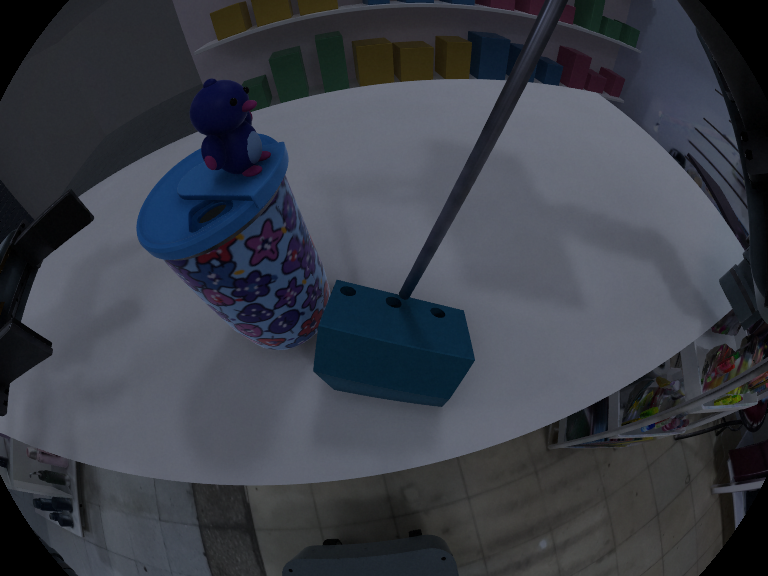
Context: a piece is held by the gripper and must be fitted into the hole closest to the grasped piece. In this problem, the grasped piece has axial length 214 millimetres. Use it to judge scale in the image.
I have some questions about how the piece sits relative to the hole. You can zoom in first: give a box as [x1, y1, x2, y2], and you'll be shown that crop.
[350, 260, 450, 360]
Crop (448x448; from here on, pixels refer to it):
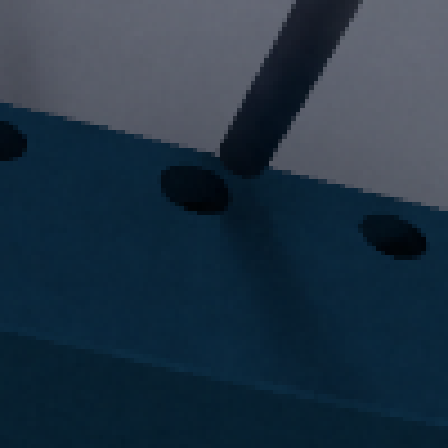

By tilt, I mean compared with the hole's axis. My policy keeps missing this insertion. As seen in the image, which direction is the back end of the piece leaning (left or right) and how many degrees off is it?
Right, 7.0 degrees

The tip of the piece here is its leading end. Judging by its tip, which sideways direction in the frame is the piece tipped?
Left

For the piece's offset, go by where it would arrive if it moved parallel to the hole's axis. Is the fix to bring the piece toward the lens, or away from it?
Toward the lens, 2 mm.

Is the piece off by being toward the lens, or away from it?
Away from the lens, 2 mm.

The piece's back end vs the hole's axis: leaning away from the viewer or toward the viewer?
Toward

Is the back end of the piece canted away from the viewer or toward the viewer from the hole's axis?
Toward

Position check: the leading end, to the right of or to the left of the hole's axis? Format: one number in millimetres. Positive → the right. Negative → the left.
4

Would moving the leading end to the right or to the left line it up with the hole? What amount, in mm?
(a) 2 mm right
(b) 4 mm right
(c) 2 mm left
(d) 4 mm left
d

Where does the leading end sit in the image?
[242, 157]

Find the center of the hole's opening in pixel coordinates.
[195, 188]

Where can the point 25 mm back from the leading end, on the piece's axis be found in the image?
[320, 23]

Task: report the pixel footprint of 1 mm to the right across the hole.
8.6

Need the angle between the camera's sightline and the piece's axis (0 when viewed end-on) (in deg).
39.0°

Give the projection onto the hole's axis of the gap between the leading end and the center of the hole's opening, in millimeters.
5 mm

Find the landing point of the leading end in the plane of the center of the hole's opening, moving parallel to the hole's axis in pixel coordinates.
[230, 192]
